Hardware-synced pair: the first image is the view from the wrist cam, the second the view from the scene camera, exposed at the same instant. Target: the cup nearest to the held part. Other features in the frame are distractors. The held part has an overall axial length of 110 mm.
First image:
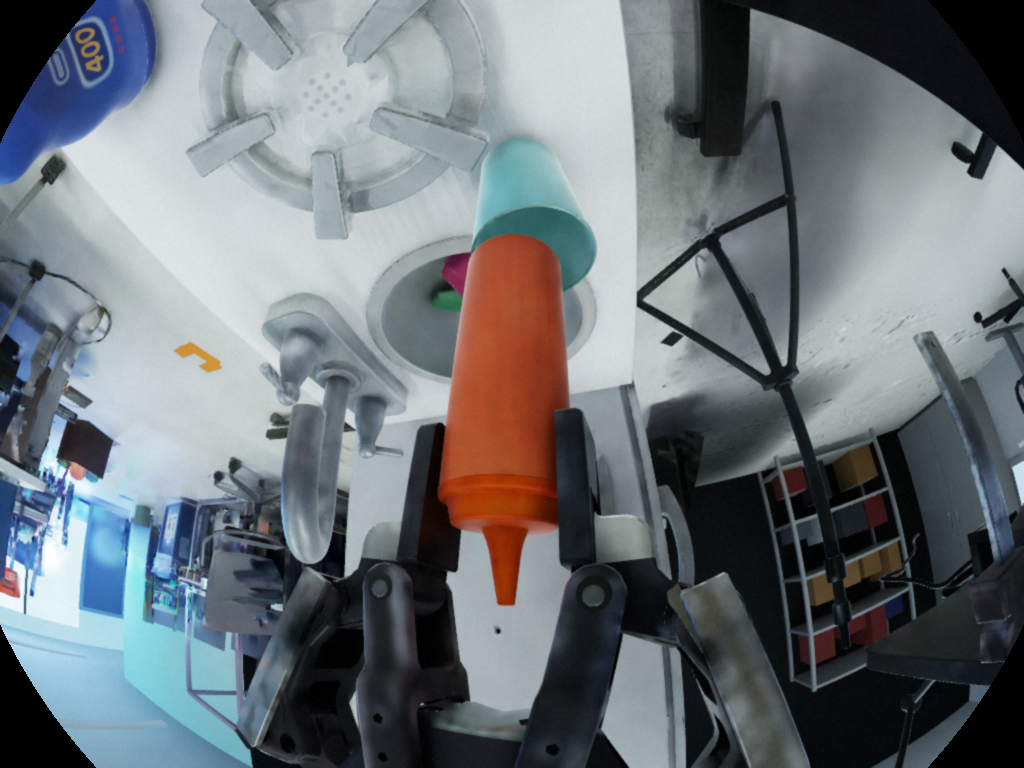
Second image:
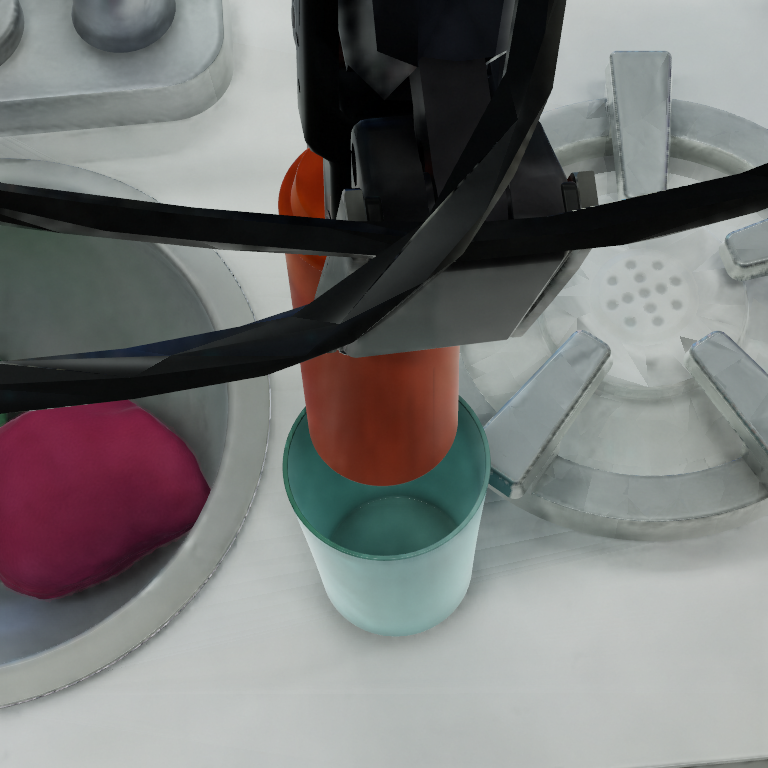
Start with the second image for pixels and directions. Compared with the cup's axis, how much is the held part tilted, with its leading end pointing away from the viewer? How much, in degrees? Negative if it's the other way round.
-5

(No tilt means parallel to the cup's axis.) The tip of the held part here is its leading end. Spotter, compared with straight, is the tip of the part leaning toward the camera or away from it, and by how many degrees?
Toward the camera, 5°

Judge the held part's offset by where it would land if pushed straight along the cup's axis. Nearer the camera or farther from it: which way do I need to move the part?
Nearer the camera.

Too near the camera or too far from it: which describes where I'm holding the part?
Too far from it.

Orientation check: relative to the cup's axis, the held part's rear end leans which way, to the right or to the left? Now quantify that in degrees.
Right, 1°
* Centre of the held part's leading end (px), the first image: [514, 268]
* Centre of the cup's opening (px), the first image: [534, 256]
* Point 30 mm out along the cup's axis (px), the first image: [543, 317]
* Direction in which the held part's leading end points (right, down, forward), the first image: [0.03, -0.86, 0.51]
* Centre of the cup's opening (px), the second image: [386, 462]
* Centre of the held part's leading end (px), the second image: [383, 422]
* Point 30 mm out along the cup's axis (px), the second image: [380, 405]
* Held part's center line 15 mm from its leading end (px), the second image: [381, 388]
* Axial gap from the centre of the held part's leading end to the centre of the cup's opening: 4.0 mm
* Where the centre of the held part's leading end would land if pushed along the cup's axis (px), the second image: [383, 430]
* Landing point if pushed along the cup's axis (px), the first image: [513, 261]
